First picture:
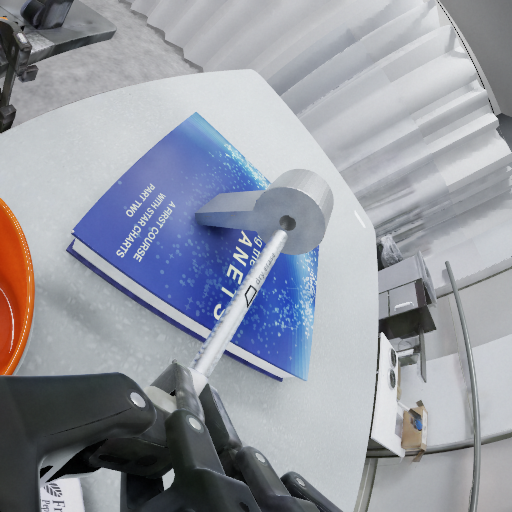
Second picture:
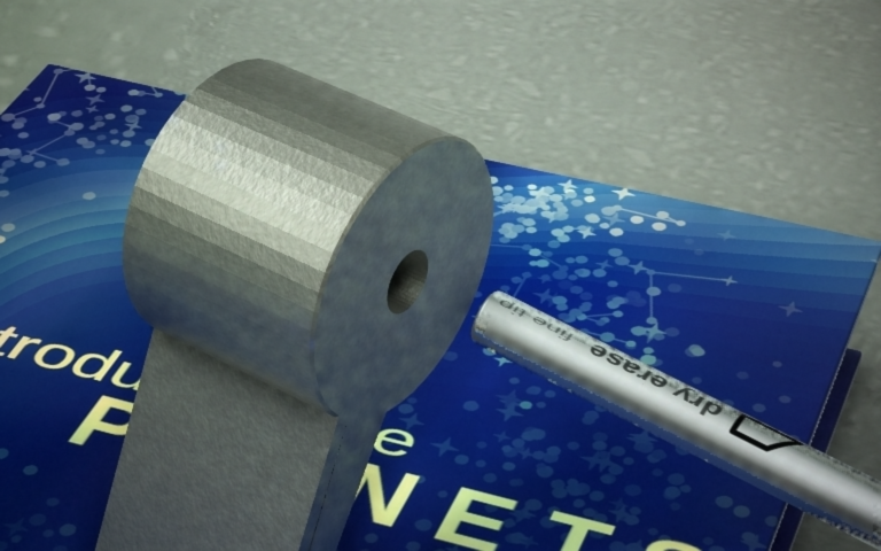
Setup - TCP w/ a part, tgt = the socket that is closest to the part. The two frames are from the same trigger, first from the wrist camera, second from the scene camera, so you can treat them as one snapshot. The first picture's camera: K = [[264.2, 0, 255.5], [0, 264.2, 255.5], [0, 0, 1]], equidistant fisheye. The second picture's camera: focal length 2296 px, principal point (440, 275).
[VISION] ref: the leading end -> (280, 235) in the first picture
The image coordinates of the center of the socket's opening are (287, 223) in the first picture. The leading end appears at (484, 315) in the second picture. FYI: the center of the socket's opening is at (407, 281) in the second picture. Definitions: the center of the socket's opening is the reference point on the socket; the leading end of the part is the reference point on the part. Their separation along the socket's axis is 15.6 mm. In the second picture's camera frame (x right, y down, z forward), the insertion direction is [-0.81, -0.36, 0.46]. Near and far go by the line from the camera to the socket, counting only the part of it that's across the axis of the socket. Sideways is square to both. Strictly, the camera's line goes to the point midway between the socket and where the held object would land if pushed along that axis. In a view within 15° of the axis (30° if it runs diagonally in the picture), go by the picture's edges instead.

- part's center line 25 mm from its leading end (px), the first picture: (265, 261)
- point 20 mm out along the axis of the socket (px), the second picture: (503, 325)

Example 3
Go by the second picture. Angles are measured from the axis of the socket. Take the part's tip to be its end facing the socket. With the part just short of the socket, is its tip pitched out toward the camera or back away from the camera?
Out toward the camera

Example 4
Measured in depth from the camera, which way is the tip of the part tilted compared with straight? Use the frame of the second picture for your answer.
Toward the camera

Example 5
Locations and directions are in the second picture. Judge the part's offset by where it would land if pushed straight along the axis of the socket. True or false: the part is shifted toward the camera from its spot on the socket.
False
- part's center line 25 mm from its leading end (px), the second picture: (613, 380)
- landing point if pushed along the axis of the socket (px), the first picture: (287, 223)

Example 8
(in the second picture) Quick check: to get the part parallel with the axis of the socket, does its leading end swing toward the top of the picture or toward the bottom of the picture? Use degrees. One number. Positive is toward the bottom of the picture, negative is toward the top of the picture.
2

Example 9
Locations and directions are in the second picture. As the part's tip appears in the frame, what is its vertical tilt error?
Tip tilted up
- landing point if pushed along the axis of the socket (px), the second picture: (410, 281)

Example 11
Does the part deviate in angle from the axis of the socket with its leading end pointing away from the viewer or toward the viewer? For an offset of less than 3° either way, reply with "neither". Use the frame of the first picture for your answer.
toward
